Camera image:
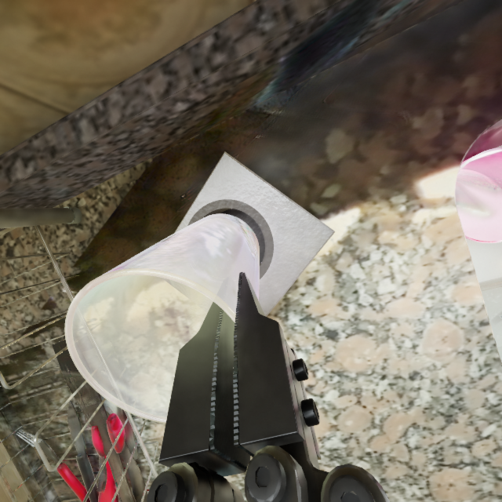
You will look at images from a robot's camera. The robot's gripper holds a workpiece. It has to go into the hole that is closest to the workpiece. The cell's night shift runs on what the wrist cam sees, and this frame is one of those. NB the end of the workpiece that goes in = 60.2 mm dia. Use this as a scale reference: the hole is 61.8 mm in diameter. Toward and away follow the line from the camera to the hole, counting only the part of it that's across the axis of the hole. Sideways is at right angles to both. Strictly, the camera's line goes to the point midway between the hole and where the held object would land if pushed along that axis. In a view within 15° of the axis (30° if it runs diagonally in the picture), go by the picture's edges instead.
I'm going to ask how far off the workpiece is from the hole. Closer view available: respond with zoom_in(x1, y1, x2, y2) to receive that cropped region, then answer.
zoom_in(20, 140, 300, 420)
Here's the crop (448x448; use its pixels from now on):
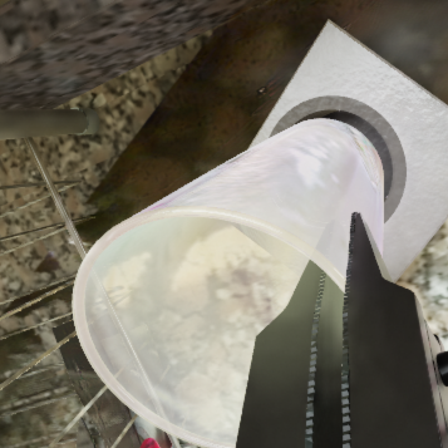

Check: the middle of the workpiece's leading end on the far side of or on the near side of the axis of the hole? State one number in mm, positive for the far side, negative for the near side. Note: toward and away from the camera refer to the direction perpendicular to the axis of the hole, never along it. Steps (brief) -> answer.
Leading end at (326, 174), hole at (332, 170)
Gap along the axis ≈ 12.3 mm
Pushed straight in, it lands at (333, 170)
Its miss has a component of 0.9 px to the near side
Scale that way ≈ 1.87 px/mm
Offset = 0.9 / 1.87 = 0.5 mm
Answer: -0.5

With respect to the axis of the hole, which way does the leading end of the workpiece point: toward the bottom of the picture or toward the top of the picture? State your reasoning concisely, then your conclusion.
Leading end at (326, 174)
50 mm back along its center line: (297, 222)
If it were straight, that would be at (287, 195)
The difference has a component of 28.3 px toward the bottom of the picture
At about 2.78 px/mm, that's 28.3 / 2.78 = 10.2 mm
Its rear end leans asin(10.2 / 50) = 12° that way, so its leading end points toward the top of the picture
Answer: Up
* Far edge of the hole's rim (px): (283, 198)
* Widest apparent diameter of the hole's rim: 121 px
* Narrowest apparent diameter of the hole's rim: 115 px
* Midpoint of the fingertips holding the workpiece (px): (349, 215)
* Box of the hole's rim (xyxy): [275, 109, 392, 229]
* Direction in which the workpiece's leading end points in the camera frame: [0.11, -0.36, 0.93]
